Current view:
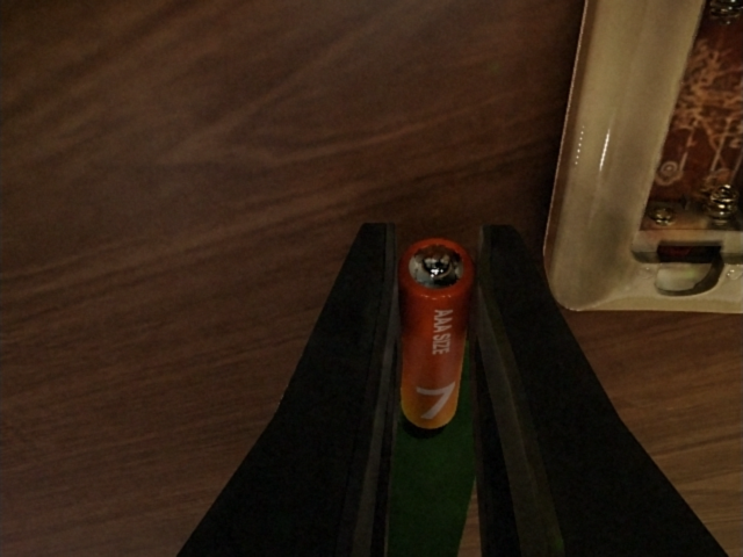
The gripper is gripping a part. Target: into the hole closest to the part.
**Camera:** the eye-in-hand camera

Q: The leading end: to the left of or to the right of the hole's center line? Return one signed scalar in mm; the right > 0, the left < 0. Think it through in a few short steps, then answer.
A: Leading end at (428, 404), hole at (423, 412)
Gap along the axis ≈ 18.4 mm
Pushed straight in, it lands at (427, 426)
Its miss has a component of 4.0 px to the right
Scale that way ≈ 4.74 px/mm
Offset = 4.0 / 4.74 = 0.8 mm
Answer: 0.8

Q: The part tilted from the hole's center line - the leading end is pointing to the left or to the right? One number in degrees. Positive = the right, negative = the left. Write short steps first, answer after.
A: Leading end at (428, 404)
30 mm back along its center line: (433, 317)
If it were straight, that would be at (432, 350)
The difference has a component of 3.0 px to the right
At about 6.88 px/mm, that's 3.0 / 6.88 = 0.4 mm
Its rear end leans asin(0.4 / 30) = 1° that way, so its leading end points to the left
Answer: -1

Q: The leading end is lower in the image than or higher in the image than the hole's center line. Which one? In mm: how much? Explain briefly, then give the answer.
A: Leading end at (428, 404), hole at (423, 412)
Gap along the axis ≈ 18.4 mm
Pushed straight in, it lands at (427, 426)
Its miss has a component of 13.7 px toward the bottom of the picture
Scale that way ≈ 4.71 px/mm
Offset = 13.7 / 4.71 = 2.9 mm
Answer: 2.9 mm lower

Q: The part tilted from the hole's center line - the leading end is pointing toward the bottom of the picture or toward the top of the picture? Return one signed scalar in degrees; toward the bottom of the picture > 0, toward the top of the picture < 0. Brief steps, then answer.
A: Leading end at (428, 404)
30 mm back along its center line: (433, 317)
If it were straight, that would be at (432, 350)
The difference has a component of 34.0 px toward the top of the picture
At about 6.44 px/mm, that's 34.0 / 6.44 = 5.3 mm
Its rear end leans asin(5.3 / 30) = 10° that way, so its leading end points toward the bottom of the picture
Answer: 10

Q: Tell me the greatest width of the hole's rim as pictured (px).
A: 52

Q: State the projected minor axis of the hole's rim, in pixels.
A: 50

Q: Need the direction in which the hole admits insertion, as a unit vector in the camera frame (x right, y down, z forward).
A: [0.06, 0.43, 0.90]

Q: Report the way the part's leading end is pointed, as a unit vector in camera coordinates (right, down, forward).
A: [0.05, 0.58, 0.81]
